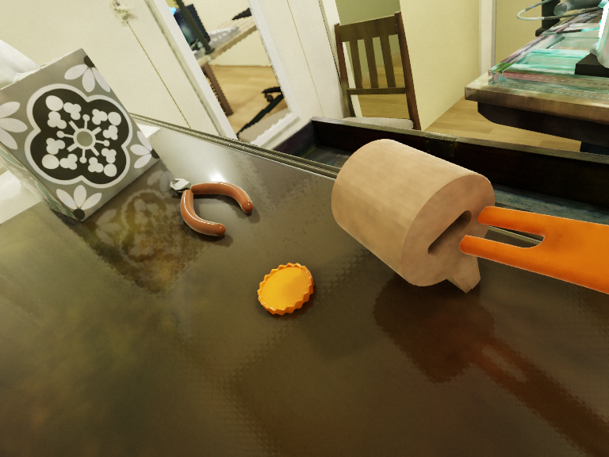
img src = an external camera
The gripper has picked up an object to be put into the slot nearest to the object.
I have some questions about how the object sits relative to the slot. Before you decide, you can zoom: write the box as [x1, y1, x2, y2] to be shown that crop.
[369, 100, 609, 340]
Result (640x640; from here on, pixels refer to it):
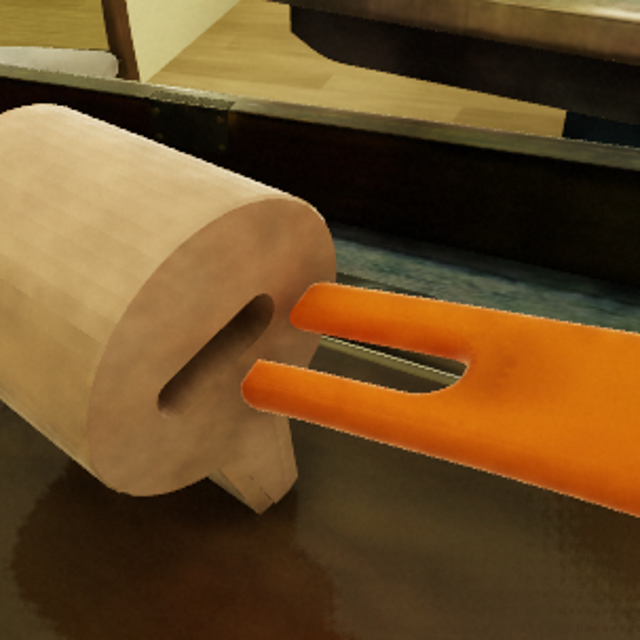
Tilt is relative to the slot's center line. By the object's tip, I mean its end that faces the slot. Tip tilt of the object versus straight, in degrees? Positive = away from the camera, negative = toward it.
+7°
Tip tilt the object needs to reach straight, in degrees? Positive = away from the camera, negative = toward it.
-7°
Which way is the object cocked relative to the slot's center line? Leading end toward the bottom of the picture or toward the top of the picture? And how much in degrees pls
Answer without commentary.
14° down
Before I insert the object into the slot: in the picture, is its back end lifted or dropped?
Lifted
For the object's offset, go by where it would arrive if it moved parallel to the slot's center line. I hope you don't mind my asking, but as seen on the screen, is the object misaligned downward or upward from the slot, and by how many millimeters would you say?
Upward, 5.8 mm
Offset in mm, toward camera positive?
-4.8 mm
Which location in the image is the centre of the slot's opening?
(216, 357)
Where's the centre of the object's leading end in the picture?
(277, 342)
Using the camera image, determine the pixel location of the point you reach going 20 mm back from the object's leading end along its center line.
(424, 374)
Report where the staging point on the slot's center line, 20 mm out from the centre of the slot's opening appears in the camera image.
(343, 431)
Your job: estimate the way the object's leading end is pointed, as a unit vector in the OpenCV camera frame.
[-0.48, -0.19, 0.86]
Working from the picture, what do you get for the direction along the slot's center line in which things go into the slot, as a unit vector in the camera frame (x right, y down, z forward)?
[-0.47, -0.45, 0.76]
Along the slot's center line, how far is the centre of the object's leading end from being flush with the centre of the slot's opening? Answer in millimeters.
3.5 mm
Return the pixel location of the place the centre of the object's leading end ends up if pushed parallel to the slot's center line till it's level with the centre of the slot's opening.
(256, 331)
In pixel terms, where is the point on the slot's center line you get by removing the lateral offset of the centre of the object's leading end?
(237, 368)
